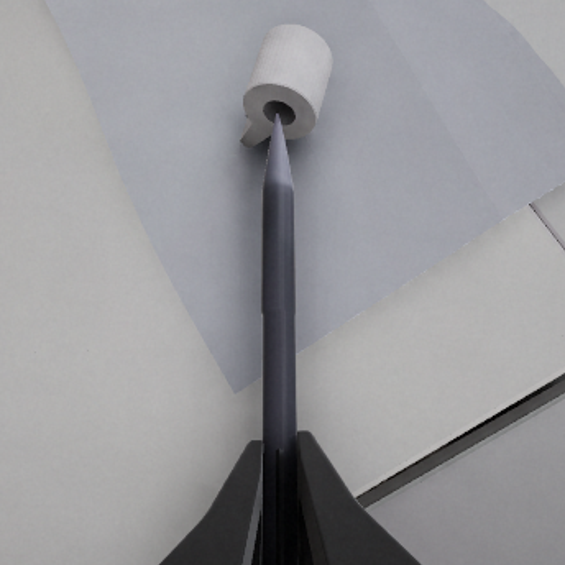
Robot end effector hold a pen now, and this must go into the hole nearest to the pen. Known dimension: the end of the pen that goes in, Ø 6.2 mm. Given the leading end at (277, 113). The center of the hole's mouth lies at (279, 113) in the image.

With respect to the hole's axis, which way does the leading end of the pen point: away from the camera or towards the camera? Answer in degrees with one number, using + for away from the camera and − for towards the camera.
3
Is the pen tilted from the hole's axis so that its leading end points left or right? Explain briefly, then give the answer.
Leading end at (277, 113)
50 mm back along its center line: (278, 276)
If it were straight, that would be at (228, 270)
The difference has a component of 49.2 px right
At about 3.86 px/mm, that's 49.2 / 3.86 = 12.7 mm
Its rear end leans asin(12.7 / 50) = 15° that way, so its leading end points left
=> left
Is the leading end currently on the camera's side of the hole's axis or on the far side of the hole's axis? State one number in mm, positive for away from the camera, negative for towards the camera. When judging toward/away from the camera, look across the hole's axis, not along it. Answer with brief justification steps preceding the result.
Leading end at (277, 113), hole at (279, 113)
Gap along the axis ≈ 1.9 mm
Pushed straight in, it lands at (278, 108)
Its miss has a component of 4.5 px towards the camera
Scale that way ≈ 2.34 px/mm
Offset = 4.5 / 2.34 = 1.9 mm
=> -1.9
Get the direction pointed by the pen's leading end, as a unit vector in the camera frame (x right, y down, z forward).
[-0.01, -0.96, 0.27]
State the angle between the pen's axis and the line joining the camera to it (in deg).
50°
